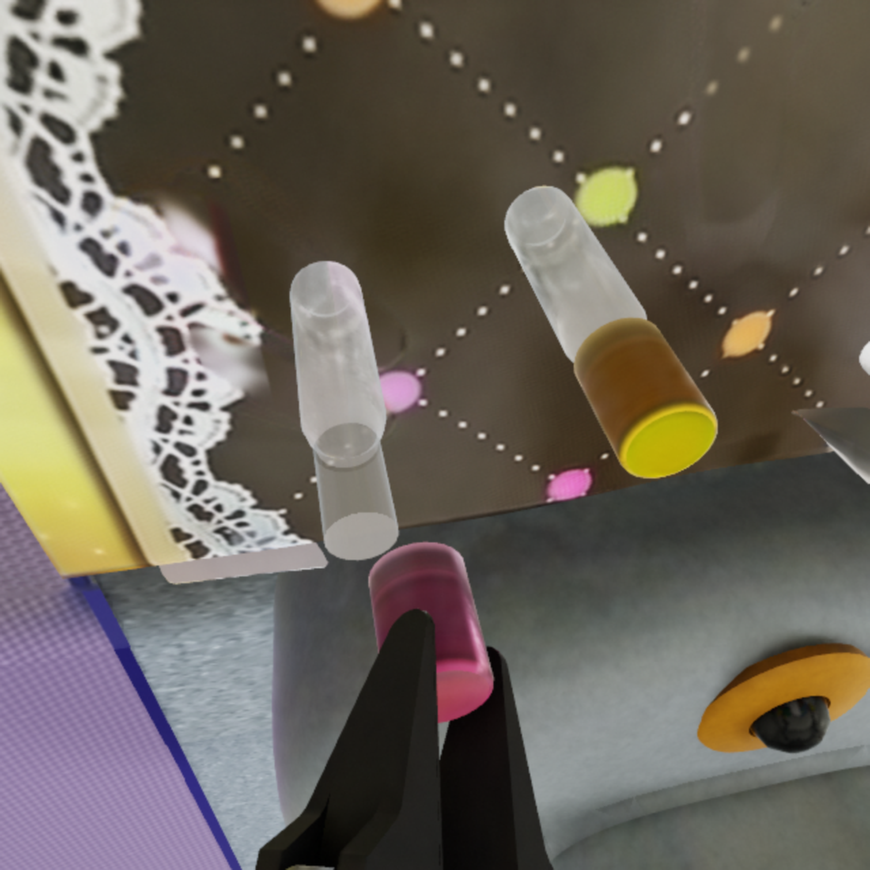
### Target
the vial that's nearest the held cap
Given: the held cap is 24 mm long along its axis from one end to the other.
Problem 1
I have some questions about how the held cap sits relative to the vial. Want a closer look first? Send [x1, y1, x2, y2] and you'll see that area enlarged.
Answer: [250, 420, 550, 720]
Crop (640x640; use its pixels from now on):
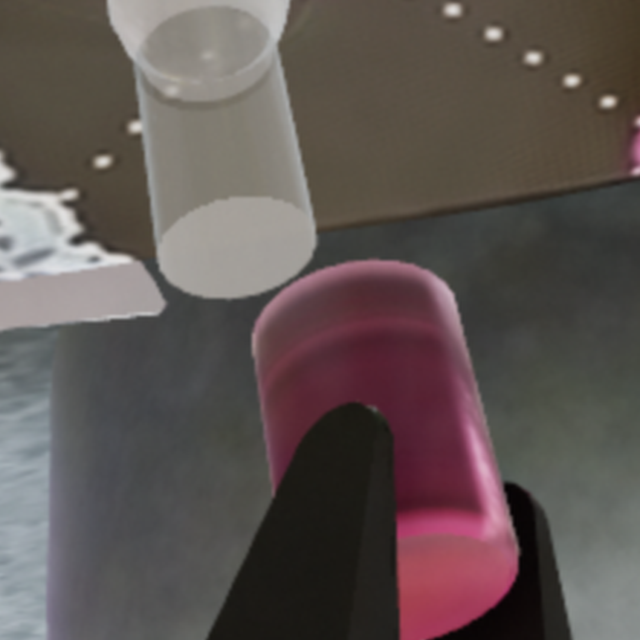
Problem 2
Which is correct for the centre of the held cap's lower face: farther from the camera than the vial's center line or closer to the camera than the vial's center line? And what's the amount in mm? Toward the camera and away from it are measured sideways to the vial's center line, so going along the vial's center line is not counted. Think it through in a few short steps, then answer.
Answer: Leading end at (355, 328), vial at (237, 248)
Gap along the axis ≈ 3.2 mm
Pushed straight on, it lands at (348, 296)
Its miss has a component of 69.1 px farther from the camera
Scale that way ≈ 7.6 px/mm
Offset = 69.1 / 7.6 = 9.1 mm
Final answer: Farther, 9.1 mm
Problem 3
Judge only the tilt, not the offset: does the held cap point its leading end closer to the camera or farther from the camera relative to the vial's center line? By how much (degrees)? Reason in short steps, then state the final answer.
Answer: Leading end at (355, 328)
20 mm back along its center line: (399, 547)
If it were straight, that would be at (404, 552)
The difference has a component of 5.1 px closer to the camera
At about 6.69 px/mm, that's 5.1 / 6.69 = 0.8 mm
Its rear end leans asin(0.8 / 20) = 2° that way, so its leading end points farther from the camera
Final answer: Farther, 2 degrees
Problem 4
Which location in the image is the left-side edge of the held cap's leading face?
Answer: (252, 348)
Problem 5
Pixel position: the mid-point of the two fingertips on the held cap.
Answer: (430, 439)
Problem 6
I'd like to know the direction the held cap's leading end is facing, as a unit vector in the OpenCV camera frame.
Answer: [-0.18, -0.66, 0.73]
